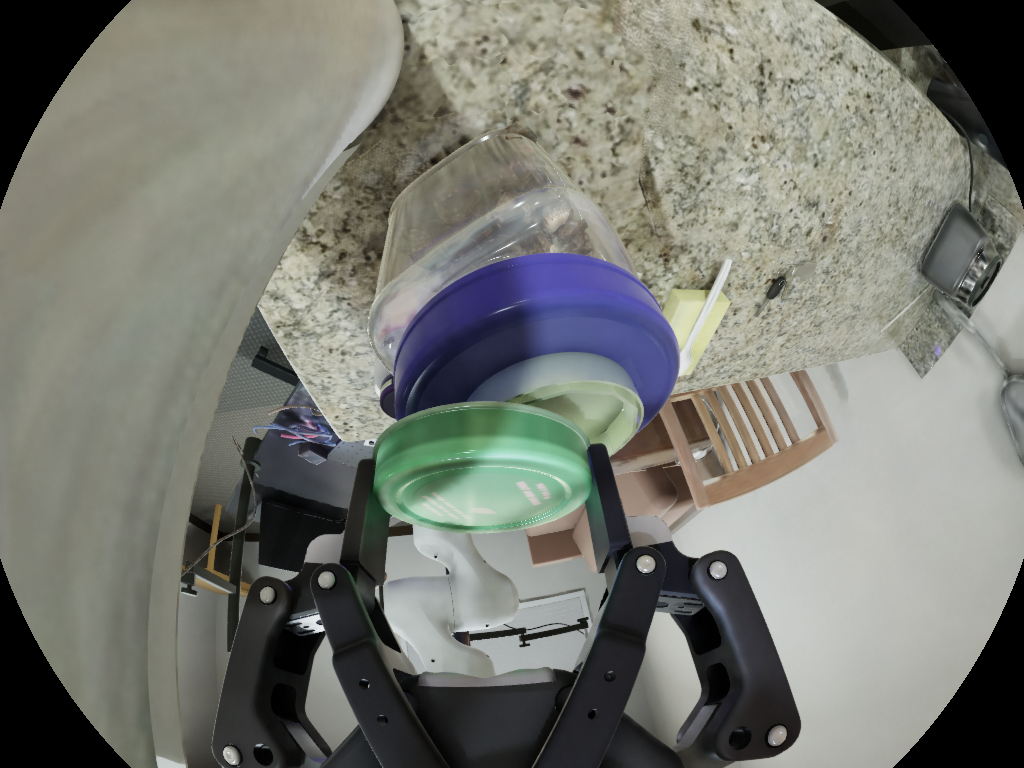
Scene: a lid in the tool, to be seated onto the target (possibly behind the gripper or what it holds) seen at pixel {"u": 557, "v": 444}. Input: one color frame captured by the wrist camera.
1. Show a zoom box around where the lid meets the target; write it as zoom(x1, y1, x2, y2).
zoom(130, 110, 740, 720)
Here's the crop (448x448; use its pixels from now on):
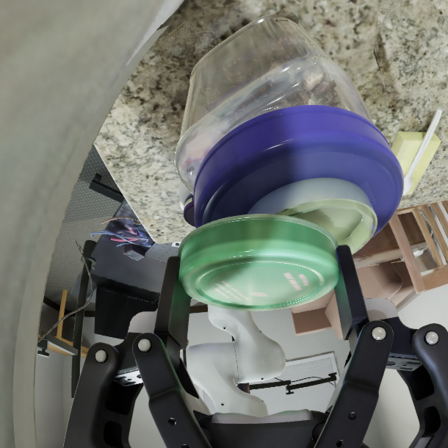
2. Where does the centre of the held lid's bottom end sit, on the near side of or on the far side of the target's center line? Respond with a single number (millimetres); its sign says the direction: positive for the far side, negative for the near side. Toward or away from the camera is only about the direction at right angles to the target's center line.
-8.2
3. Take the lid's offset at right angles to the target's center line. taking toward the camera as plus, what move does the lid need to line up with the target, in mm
-8.2 mm
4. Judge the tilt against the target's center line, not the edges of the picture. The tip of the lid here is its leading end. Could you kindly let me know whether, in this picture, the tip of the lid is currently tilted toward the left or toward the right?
The tip is tilted toward the right.
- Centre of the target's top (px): (313, 245)
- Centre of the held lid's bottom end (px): (258, 260)
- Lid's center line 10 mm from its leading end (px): (259, 280)
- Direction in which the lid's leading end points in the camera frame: [-0.07, -0.78, 0.62]
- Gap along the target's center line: 5.8 mm
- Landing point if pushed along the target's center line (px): (257, 249)
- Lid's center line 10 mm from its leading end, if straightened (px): (261, 280)
